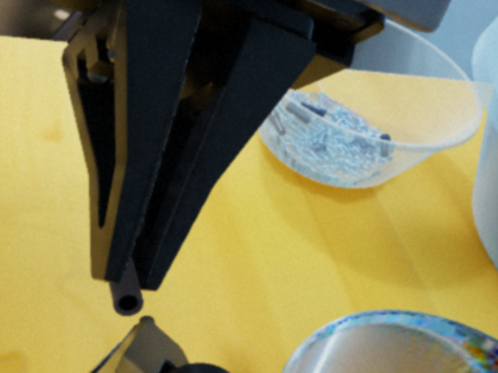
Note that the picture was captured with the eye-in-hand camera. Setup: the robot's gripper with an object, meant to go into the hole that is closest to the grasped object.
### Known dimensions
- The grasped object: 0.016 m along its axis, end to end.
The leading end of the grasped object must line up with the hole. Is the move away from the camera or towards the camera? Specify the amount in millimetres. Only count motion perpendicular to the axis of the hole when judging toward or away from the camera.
towards, 6.1 mm
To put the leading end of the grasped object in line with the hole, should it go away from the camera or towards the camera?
towards
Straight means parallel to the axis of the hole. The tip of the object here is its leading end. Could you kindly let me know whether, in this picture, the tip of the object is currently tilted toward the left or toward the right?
The tip is tilted toward the right.
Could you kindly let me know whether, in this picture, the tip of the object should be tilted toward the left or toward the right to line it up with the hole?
The tip should be tilted toward the left.
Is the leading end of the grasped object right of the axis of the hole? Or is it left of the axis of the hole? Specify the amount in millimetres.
right, 4.0 mm
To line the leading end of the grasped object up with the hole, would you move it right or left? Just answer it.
left
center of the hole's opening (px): (128, 304)
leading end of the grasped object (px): (146, 321)
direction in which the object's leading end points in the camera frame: [0.04, -0.52, 0.86]
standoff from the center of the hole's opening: 1.8 mm
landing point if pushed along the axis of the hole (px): (146, 317)
